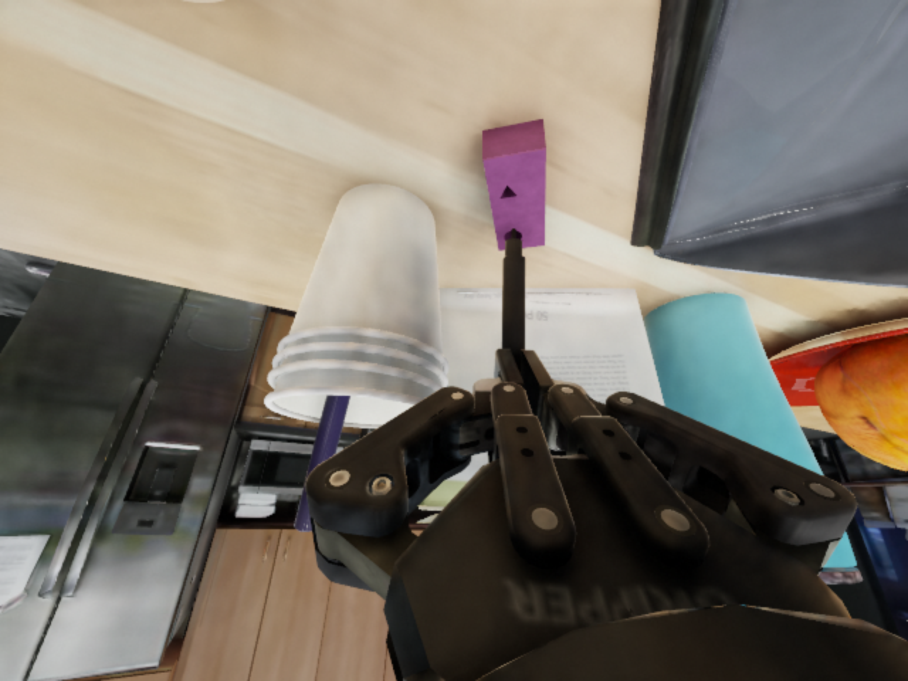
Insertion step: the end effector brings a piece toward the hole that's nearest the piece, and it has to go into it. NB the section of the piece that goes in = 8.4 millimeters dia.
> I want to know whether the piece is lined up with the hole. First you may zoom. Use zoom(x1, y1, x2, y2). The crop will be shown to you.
zoom(450, 150, 600, 300)
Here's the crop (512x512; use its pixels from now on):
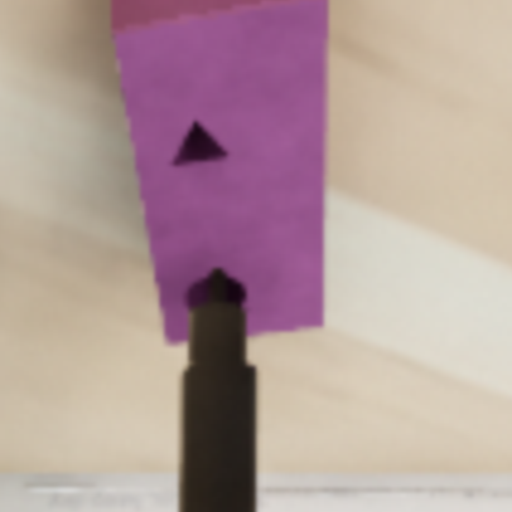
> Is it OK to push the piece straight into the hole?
No. Tilt the piece's rear end 3 degrees right and 17 degrees towards the camera, pivoting on its leading end. Shift the piece 1 mm left and 9 mm away from the camera. Then guide it straight in.
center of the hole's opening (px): (215, 296)
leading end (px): (217, 268)
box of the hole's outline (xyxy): [184, 275, 245, 316]
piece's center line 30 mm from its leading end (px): (216, 469)
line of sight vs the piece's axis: 66 degrees
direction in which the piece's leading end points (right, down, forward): [0.03, -0.99, 0.11]
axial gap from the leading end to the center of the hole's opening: 3 mm
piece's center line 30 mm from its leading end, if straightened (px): (225, 442)
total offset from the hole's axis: 9 mm
